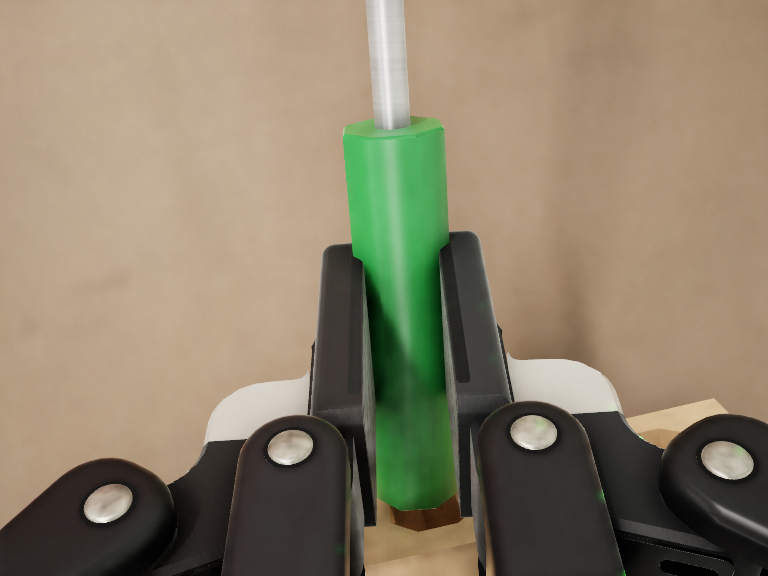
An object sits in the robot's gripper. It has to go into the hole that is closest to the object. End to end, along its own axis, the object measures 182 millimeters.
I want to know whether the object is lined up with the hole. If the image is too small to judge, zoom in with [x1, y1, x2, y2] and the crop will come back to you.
[230, 206, 600, 576]
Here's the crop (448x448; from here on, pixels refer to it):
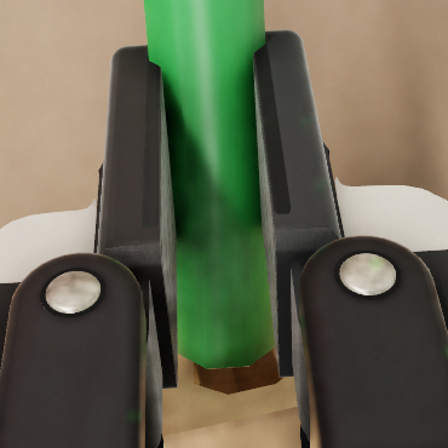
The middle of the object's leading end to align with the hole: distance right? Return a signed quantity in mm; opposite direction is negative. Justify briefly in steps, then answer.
Leading end at [225, 338], hole at [248, 359]
Gap along the axis ≈ 2.2 mm
Pushed straight in, it lands at [229, 352]
Its miss has a component of 16.8 px left
Scale that way ≈ 7.33 px/mm
Offset = 16.8 / 7.33 = 2.3 mm
=> 2.3
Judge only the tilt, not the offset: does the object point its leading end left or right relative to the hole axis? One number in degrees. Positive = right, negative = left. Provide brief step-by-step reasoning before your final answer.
Leading end at [225, 338]
30 mm back along its center line: [212, 139]
If it were straight, that would be at [171, 135]
The difference has a component of 38.5 px right
At about 7.8 px/mm, that's 38.5 / 7.8 = 4.9 mm
Its back end leans asin(4.9 / 30) = 9° that way, so its leading end points left
=> -9
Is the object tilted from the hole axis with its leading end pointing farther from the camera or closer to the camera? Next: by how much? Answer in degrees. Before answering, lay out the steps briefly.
If it were straight, the object would be seen about 62° from end-on
It's seen about 55° from end-on
Its back end leans 62 - 55 = 7° closer to the camera, so its leading end points farther from the camera
=> farther, 7°
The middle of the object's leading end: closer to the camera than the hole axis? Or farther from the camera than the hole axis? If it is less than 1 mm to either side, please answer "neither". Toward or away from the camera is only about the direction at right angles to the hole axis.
farther
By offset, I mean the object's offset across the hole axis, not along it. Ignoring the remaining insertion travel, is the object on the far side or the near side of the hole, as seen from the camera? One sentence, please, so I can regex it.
It is on the far side.
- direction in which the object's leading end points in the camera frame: [0.07, 0.92, 0.38]
